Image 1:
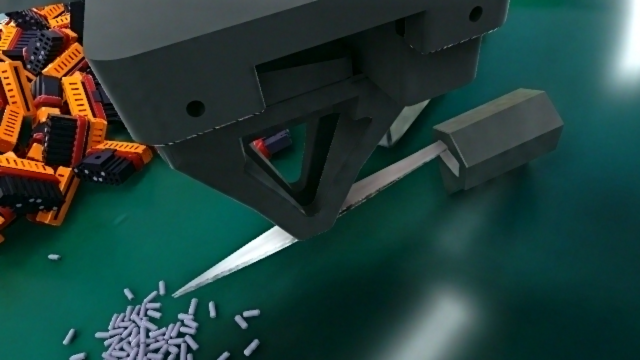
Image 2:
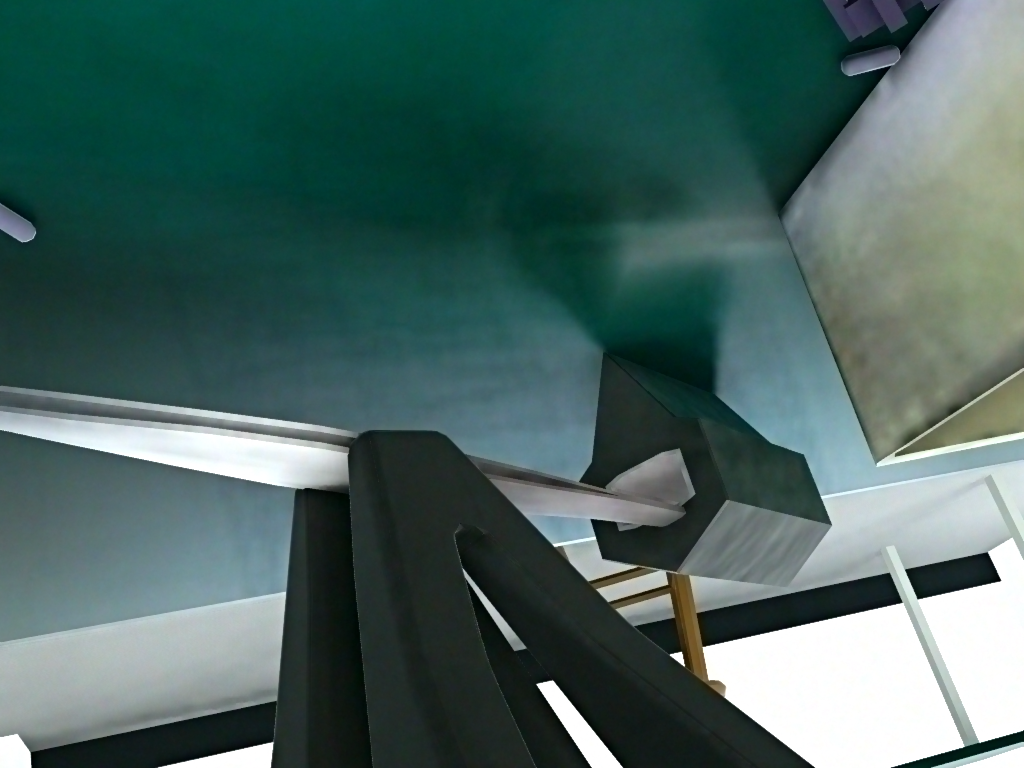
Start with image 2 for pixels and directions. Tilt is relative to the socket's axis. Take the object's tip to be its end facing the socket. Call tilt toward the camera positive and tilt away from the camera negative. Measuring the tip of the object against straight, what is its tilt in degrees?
+5°
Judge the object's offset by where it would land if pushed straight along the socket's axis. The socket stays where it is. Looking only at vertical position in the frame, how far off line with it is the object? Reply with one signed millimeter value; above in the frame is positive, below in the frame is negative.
-3 mm
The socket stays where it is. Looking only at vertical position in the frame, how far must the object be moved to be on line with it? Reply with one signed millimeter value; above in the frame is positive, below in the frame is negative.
+3 mm
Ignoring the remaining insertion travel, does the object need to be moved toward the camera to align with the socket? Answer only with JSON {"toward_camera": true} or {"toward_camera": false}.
{"toward_camera": false}
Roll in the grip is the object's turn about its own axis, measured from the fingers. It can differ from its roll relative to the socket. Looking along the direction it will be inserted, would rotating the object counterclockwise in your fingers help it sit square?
Yes
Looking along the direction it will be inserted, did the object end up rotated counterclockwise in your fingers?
No
